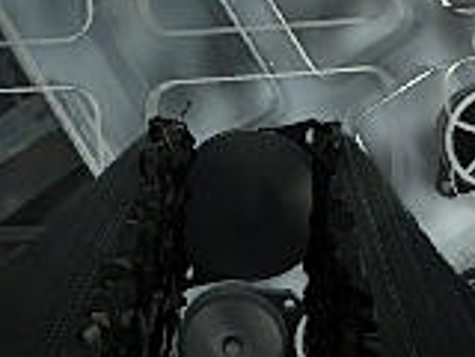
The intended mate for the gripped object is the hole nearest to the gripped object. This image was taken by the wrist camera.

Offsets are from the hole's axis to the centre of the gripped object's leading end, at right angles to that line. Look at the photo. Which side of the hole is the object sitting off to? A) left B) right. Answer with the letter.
A

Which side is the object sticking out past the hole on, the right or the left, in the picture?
left

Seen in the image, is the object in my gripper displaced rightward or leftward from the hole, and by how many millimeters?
Leftward, 4.0 mm

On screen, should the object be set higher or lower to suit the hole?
higher

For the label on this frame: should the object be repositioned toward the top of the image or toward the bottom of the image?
Top

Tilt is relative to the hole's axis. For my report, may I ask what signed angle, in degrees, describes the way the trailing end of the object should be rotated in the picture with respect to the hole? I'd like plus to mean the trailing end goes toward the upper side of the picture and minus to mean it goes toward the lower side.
-8.5°
